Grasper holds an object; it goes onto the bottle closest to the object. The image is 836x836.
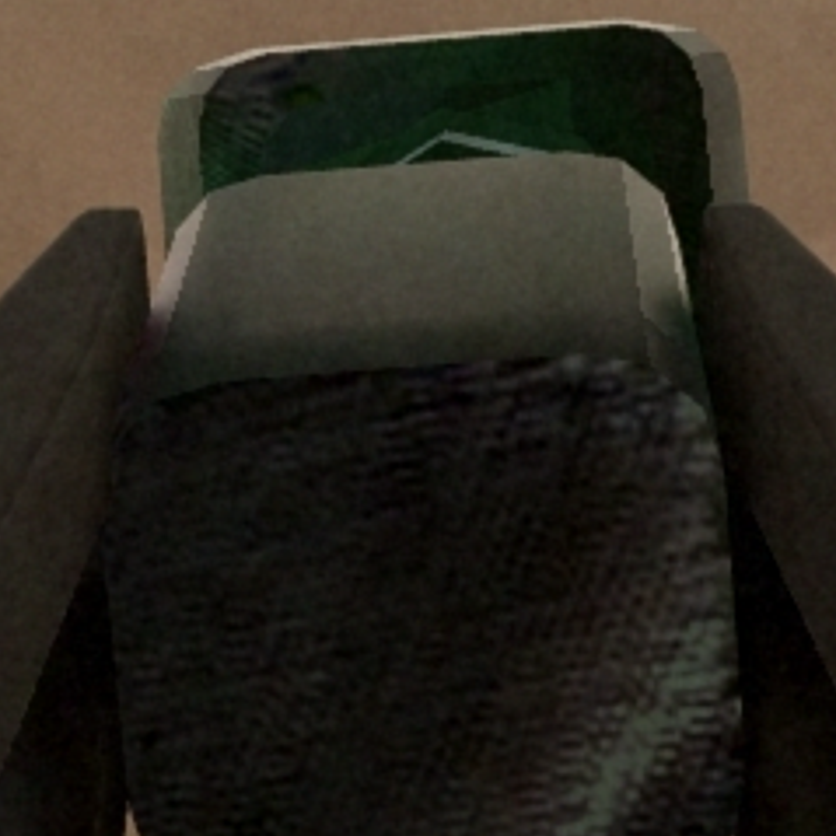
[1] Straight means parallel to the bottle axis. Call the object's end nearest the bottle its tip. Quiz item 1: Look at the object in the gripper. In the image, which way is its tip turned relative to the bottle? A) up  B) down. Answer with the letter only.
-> A
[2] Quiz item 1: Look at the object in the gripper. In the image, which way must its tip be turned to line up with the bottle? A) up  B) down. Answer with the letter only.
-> B
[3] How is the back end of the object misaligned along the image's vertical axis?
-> Tilted down
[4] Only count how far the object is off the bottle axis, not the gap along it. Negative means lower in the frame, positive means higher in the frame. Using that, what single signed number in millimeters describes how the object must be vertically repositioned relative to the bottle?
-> +5.7 mm
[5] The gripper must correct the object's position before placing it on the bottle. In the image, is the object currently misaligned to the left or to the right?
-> To the left
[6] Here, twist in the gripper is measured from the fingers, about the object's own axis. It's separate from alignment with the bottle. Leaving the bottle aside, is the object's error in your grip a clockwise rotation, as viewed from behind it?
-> No
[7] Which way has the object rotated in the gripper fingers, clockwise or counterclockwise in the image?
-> Counterclockwise
